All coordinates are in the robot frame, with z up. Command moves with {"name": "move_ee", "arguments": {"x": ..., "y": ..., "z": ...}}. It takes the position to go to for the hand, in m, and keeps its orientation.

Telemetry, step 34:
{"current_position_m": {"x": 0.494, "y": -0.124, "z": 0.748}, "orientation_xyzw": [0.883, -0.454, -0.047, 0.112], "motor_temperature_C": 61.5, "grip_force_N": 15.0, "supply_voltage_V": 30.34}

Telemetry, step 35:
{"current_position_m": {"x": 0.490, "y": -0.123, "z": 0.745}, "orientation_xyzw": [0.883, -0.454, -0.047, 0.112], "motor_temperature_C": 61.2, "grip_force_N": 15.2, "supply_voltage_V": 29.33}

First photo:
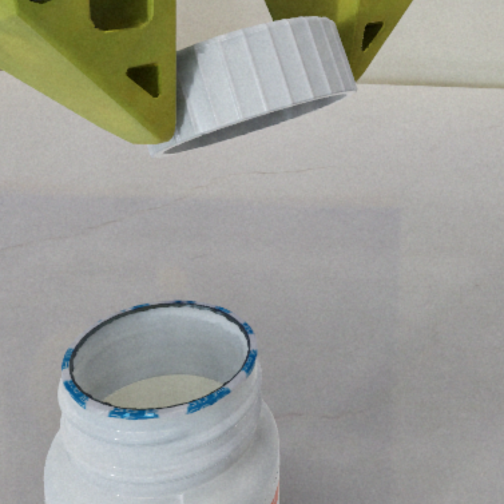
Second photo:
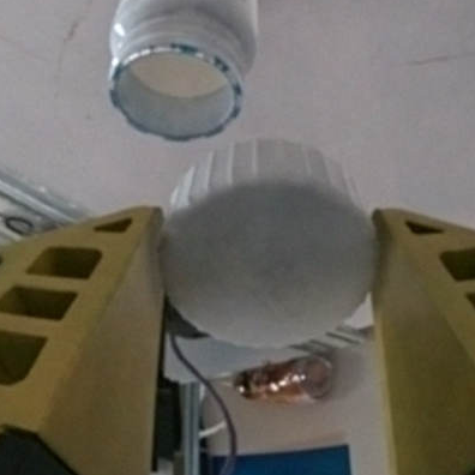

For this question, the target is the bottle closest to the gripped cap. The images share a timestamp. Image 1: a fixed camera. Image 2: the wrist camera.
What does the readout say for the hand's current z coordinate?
0.745 m
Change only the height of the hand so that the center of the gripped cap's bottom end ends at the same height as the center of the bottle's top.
{"name": "move_ee", "arguments": {"x": 0.490, "y": -0.123, "z": 0.706}}
